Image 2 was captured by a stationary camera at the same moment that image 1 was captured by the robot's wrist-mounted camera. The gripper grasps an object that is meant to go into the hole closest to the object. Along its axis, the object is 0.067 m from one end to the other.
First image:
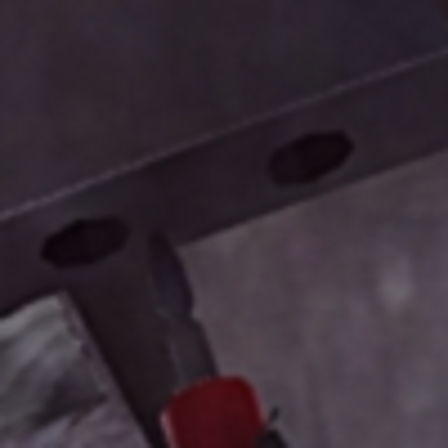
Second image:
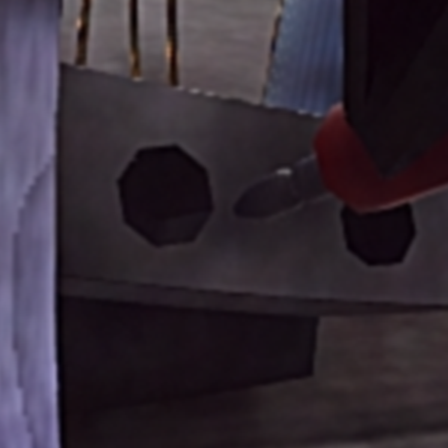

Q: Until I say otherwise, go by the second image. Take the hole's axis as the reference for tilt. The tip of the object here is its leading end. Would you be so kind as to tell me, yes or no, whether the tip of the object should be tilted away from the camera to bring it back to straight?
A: Yes
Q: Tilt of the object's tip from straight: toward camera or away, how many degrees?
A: Toward, 2°
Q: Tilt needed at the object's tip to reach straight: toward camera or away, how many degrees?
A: Away, 2°
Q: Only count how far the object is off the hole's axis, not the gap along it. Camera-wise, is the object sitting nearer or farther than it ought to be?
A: farther
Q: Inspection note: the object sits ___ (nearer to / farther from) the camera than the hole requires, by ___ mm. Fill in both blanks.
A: Farther from, 10 mm
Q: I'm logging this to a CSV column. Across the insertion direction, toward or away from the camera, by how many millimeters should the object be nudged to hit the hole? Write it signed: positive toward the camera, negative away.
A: 10
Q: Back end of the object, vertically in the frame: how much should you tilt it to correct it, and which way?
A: 6°, down
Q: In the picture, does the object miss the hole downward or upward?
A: It misses downward in the picture.
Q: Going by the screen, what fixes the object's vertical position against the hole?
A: Bring it higher
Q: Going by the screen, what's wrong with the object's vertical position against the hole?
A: It's low
